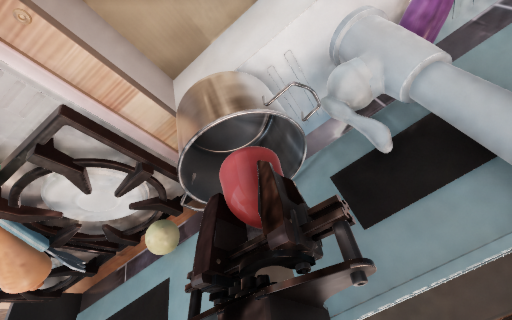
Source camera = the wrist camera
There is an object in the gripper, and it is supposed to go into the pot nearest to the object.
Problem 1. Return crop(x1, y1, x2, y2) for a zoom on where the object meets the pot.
crop(100, 0, 370, 270)
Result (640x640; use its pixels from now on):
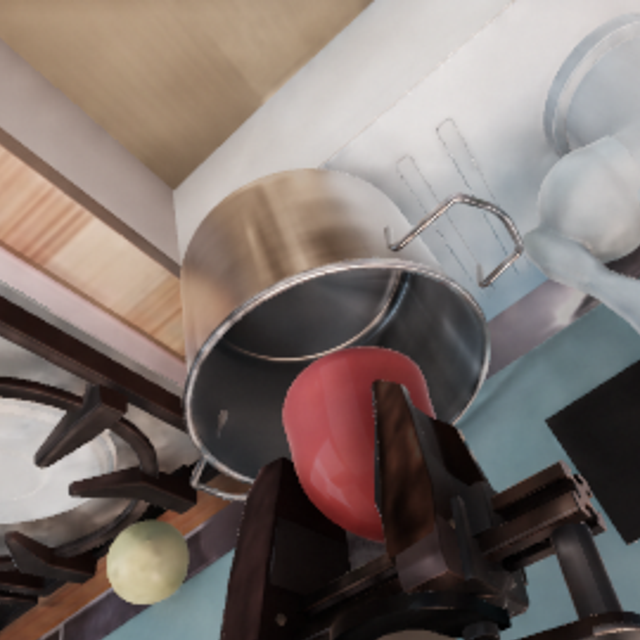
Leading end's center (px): (348, 394)
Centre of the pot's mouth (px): (347, 397)
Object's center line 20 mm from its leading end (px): (369, 449)
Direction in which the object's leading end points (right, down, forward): [-0.30, -0.73, 0.62]
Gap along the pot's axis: 2.5 mm
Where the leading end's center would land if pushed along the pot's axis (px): (345, 387)
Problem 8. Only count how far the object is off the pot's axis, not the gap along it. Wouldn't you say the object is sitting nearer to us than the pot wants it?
Yes
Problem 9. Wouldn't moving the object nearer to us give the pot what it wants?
No
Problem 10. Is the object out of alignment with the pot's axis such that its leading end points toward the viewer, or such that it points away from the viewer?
Toward
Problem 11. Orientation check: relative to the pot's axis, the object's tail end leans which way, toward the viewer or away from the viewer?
Away
